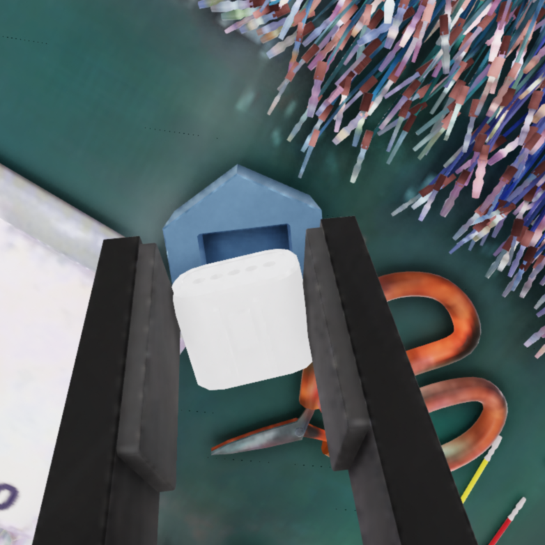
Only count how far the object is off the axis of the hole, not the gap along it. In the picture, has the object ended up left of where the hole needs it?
Yes
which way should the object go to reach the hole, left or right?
right
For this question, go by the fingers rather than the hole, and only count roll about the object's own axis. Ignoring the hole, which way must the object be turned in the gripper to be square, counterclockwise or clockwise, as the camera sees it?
It must be turned clockwise in the gripper.
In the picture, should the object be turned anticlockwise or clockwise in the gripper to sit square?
clockwise
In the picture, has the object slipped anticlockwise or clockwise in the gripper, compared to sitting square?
anticlockwise
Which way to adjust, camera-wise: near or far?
Far.
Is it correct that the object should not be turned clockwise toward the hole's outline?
No
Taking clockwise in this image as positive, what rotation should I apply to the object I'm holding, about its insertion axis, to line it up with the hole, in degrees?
+7°
